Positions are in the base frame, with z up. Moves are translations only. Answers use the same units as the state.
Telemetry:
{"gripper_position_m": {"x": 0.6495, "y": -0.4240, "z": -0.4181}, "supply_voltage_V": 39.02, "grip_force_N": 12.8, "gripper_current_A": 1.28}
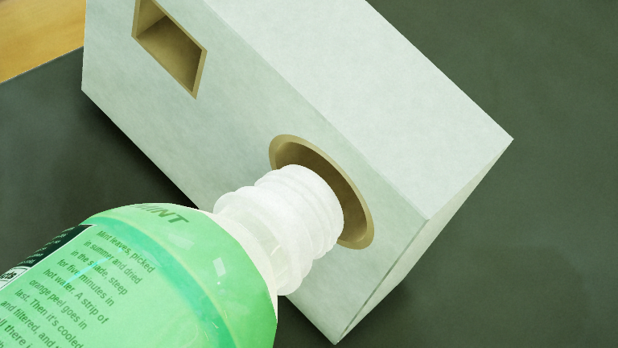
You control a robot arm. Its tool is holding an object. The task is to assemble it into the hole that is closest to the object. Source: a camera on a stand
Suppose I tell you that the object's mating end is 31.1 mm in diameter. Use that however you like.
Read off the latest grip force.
12.8 N
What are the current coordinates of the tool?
{"x": 0.6495, "y": -0.4240, "z": -0.4181}
